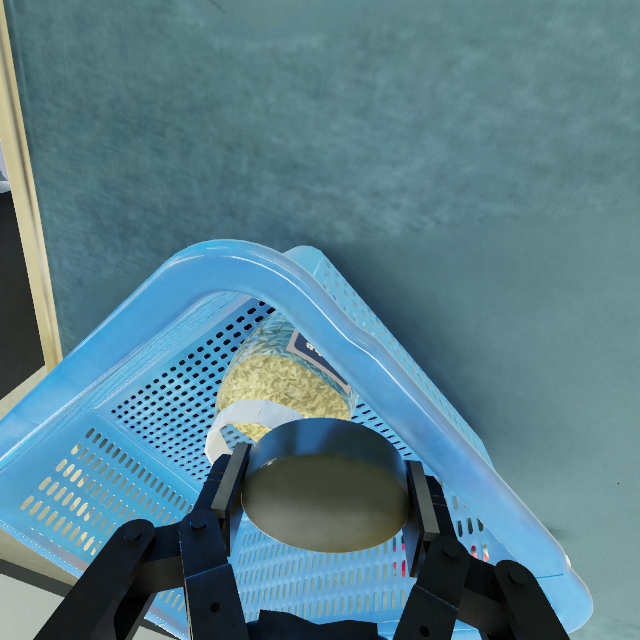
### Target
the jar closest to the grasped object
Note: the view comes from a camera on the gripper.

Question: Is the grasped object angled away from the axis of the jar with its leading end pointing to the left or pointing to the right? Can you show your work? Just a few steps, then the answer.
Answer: Leading end at [326, 470]
10 mm back along its center line: [325, 492]
If it were straight, that would be at [321, 491]
The difference has a component of 3.3 px to the right
At about 2.54 px/mm, that's 3.3 / 2.54 = 1.3 mm
Its rear end leans asin(1.3 / 10) = 7° that way, so its leading end points to the left
So: Left
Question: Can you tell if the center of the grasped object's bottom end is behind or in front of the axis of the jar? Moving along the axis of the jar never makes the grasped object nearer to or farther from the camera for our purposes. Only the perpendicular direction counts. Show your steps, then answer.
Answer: Leading end at [326, 470], jar at [259, 462]
Gap along the axis ≈ 11.2 mm
Pushed straight on, it lands at [331, 448]
Its miss has a component of 36.5 px toward the viewer
Scale that way ≈ 1.34 px/mm
Offset = 36.5 / 1.34 = 27.2 mm
So: In front
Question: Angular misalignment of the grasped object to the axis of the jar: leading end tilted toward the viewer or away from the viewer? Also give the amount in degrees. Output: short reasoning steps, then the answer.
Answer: Leading end at [326, 470]
10 mm back along its center line: [325, 492]
If it were straight, that would be at [321, 491]
The difference has a component of 0.5 px toward the viewer
At about 1.48 px/mm, that's 0.5 / 1.48 = 0.3 mm
Its rear end leans asin(0.3 / 10) = 2° that way, so its leading end points away from the viewer
So: Away, 2°
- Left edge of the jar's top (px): [204, 443]
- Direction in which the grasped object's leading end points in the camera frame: [0.08, -0.54, 0.84]
